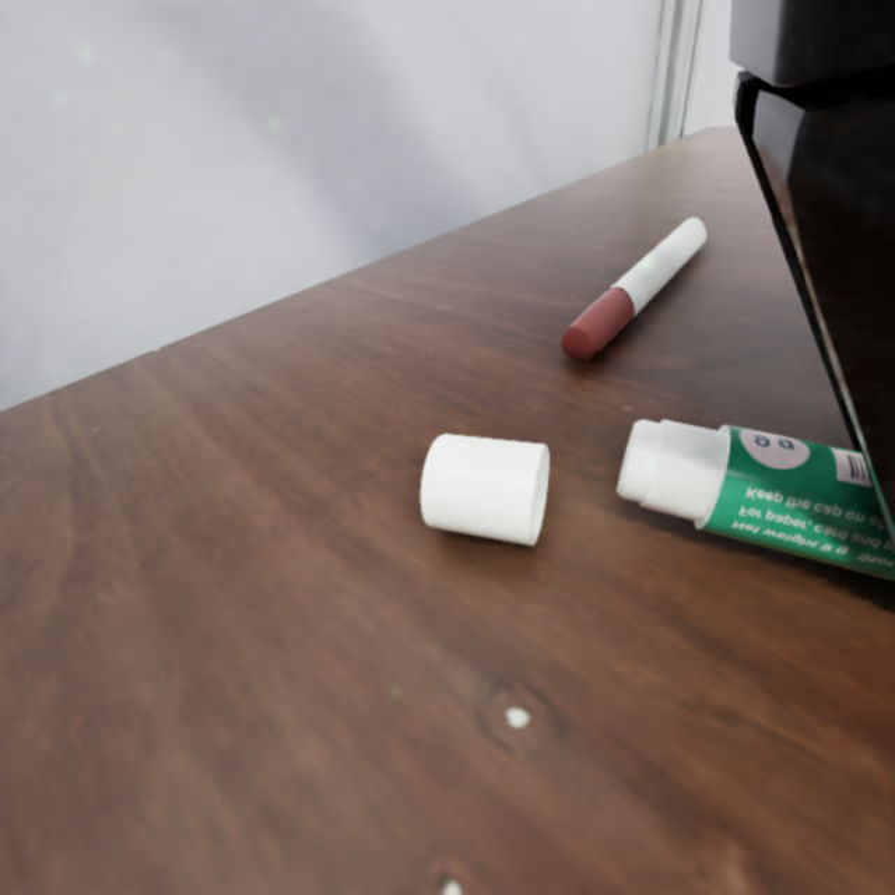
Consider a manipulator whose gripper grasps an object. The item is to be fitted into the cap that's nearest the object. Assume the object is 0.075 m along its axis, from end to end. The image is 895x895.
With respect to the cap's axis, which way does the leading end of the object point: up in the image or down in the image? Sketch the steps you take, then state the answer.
Leading end at [626, 457]
30 mm back along its center line: [809, 500]
If it were straight, that would be at [816, 478]
The difference has a component of 21.9 px down in the image
At about 5.96 px/mm, that's 21.9 / 5.96 = 3.7 mm
Its back end leans asin(3.7 / 30) = 7° that way, so its leading end points up in the image
Answer: up
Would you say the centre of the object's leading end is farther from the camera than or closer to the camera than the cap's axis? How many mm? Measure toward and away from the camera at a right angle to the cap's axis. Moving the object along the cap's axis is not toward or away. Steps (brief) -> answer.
Leading end at [626, 457], cap at [541, 495]
Gap along the axis ≈ 14.5 mm
Pushed straight in, it lands at [547, 448]
Its miss has a component of 0.9 px farther from the camera
Scale that way ≈ 0.63 px/mm
Offset = 0.9 / 0.63 = 1.4 mm
Answer: farther, 1.4 mm
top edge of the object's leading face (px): [636, 418]
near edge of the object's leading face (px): [629, 455]
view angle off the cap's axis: 83°
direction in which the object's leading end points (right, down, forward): [-0.93, -0.24, 0.29]
